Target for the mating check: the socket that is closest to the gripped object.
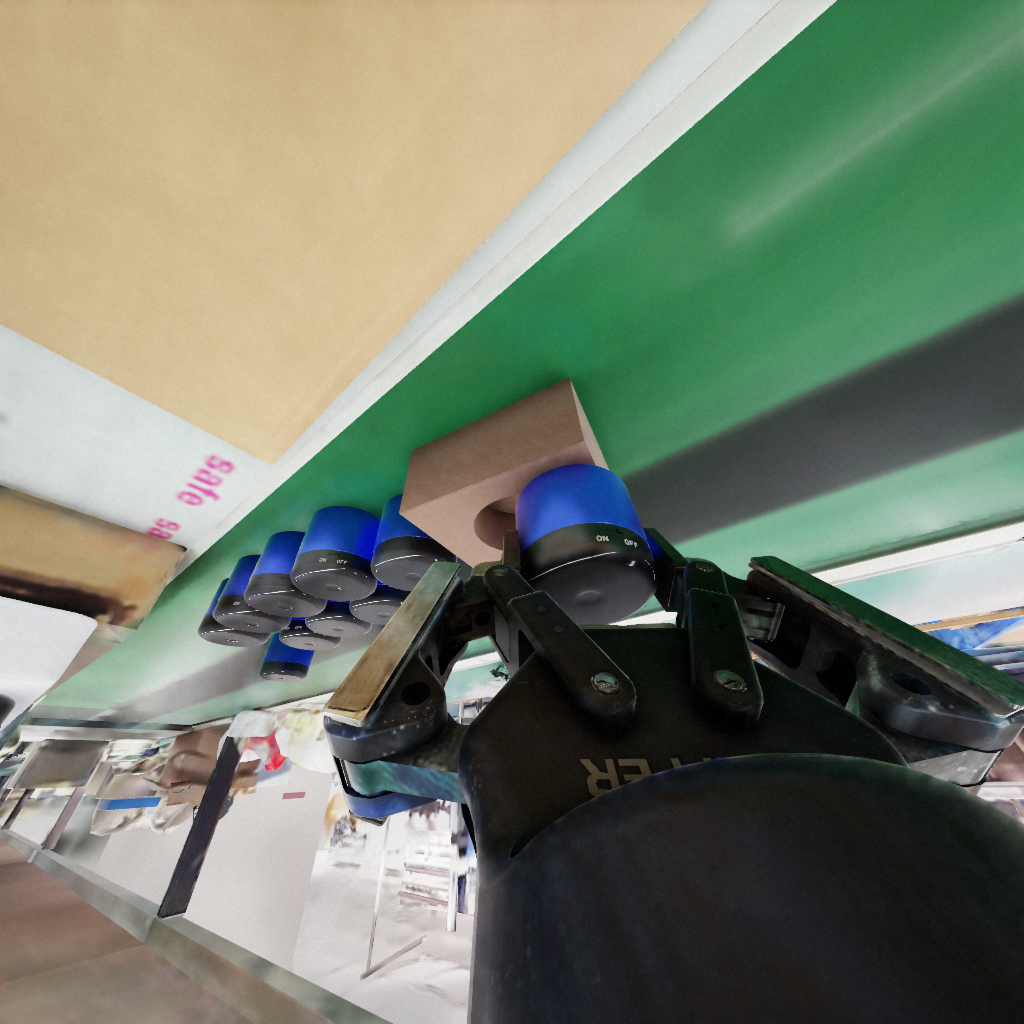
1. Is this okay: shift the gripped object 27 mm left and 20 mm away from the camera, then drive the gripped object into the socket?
Not yet. Swing the gripped object's rear end 9° away from the camera, pivoting on its leading end. Then make that move, and guide it straight in.

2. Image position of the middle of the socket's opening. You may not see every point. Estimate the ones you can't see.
(524, 526)

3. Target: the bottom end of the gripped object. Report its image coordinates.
(571, 508)

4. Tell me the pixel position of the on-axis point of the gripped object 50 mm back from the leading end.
(587, 590)

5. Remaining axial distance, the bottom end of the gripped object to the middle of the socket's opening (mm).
6 mm

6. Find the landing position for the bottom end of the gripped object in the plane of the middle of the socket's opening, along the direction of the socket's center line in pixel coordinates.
(570, 500)

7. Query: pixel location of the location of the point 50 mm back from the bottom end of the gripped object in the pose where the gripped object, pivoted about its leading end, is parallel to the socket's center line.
(587, 599)
